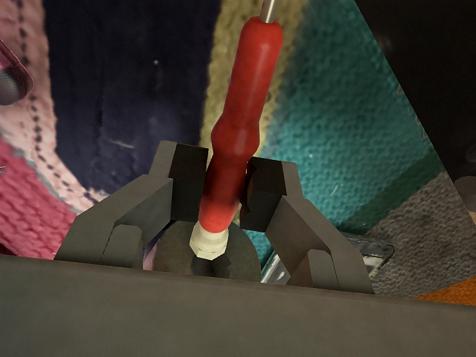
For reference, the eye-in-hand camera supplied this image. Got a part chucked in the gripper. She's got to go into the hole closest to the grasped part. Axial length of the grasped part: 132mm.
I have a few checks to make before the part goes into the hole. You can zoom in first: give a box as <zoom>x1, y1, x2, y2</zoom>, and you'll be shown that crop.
<zoom>120, 120, 320, 320</zoom>
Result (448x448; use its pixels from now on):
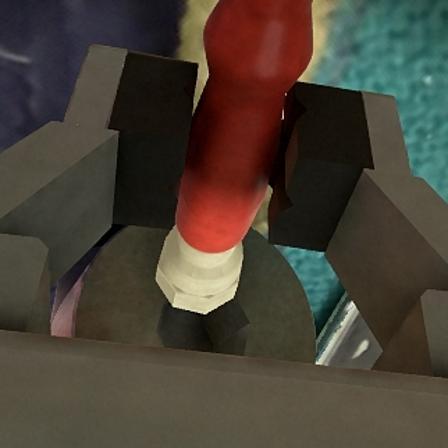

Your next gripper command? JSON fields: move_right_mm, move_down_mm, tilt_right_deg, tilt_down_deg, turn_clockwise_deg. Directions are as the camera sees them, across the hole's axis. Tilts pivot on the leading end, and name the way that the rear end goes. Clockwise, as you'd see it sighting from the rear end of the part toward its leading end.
{"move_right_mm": 3.4, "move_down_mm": 8.2, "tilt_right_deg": 14, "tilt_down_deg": 9, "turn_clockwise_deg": 0}

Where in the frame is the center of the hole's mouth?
(204, 326)

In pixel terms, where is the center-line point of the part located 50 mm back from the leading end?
(244, 96)

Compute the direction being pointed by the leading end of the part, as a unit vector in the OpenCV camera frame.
[-0.20, 0.64, 0.74]

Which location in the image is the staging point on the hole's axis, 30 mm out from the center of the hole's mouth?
(276, 278)

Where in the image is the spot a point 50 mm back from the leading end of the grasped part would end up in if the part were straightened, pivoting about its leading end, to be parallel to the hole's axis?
(333, 158)

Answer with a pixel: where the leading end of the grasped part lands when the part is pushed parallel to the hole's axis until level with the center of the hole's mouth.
(190, 282)

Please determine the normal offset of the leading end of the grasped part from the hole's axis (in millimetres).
8.9 mm
